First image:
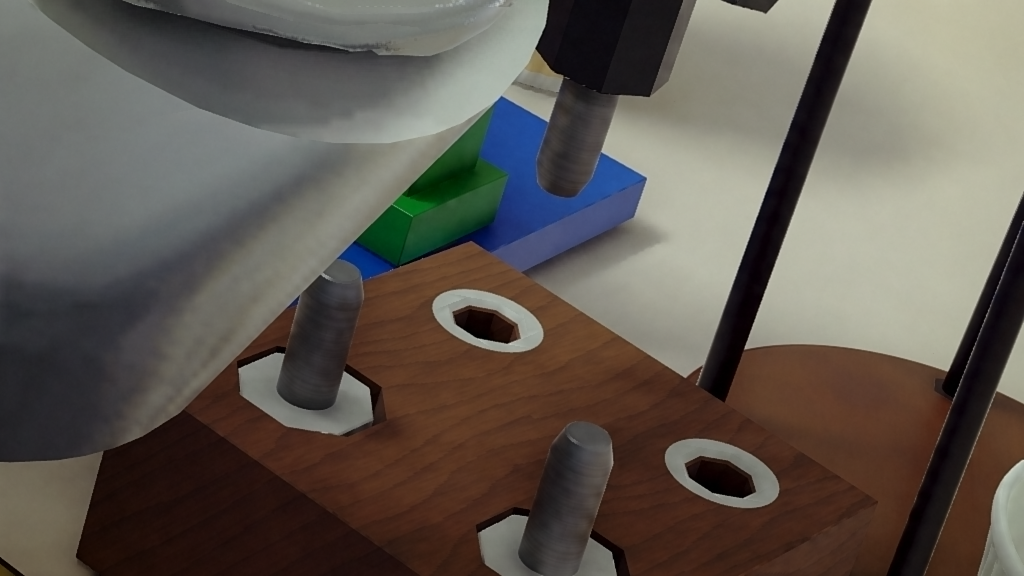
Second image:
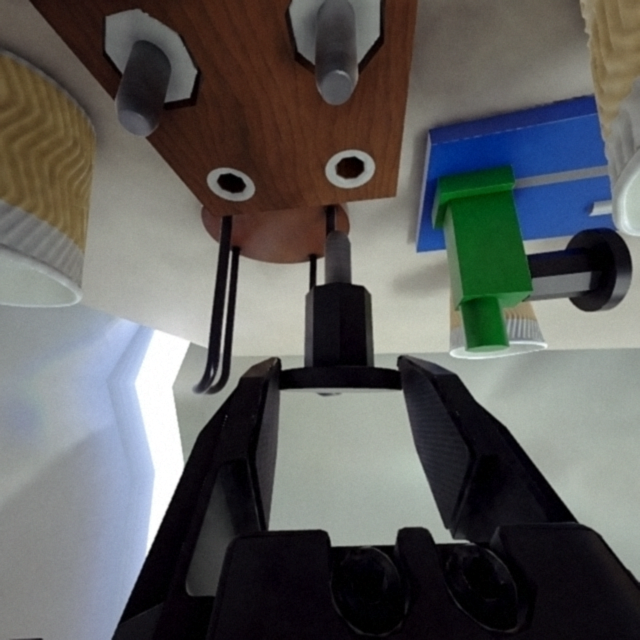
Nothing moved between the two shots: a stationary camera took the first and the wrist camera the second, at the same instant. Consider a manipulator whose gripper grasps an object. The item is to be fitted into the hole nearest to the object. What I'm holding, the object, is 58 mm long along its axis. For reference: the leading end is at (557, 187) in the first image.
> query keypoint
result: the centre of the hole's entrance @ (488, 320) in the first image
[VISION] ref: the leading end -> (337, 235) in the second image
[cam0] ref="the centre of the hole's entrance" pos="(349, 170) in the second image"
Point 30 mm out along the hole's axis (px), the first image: (535, 172)
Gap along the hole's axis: 3.02 cm
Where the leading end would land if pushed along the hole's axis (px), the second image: (336, 170)
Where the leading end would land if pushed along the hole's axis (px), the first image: (508, 337)
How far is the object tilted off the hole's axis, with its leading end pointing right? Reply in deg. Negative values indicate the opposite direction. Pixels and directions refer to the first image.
-1
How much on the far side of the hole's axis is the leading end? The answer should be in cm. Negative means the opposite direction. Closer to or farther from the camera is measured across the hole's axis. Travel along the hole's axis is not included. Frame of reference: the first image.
-0.34
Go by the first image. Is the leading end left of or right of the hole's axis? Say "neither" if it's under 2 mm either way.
Right
